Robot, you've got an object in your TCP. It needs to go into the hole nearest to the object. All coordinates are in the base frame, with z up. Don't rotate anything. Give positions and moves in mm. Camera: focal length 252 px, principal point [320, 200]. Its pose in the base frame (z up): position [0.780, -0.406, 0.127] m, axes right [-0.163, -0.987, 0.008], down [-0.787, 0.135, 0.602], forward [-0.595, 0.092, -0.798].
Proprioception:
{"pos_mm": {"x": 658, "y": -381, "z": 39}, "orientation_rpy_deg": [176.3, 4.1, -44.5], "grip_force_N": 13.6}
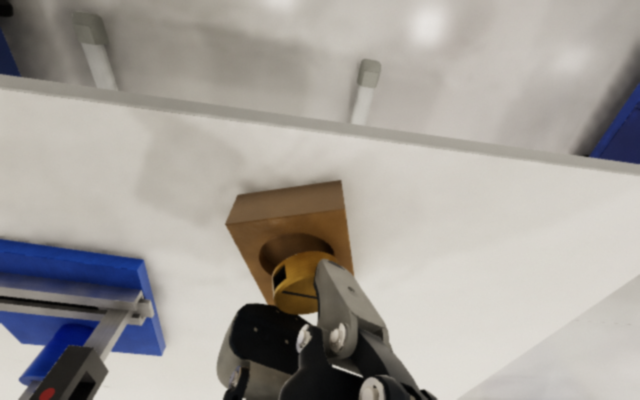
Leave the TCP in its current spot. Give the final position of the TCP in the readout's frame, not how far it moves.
{"x": 658, "y": -381, "z": 39}
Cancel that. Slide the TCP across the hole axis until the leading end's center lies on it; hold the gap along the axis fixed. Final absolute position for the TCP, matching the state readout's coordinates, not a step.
{"x": 662, "y": -376, "z": 39}
